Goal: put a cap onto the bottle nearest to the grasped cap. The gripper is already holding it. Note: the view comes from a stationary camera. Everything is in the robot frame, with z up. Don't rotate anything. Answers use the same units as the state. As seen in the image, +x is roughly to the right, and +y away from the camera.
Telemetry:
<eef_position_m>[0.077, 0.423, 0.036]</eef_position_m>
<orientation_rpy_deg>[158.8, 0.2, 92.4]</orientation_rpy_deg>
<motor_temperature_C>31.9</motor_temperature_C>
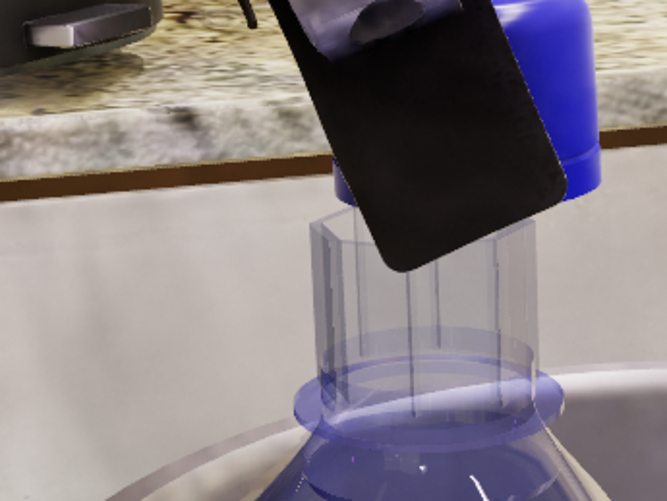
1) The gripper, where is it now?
[0.077, 0.423, 0.036]
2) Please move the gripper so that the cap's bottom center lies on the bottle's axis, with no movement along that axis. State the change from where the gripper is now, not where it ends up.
[-0.006, -0.006, 0.000]
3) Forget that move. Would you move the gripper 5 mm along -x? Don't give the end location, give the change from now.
[-0.005, 0.000, 0.000]
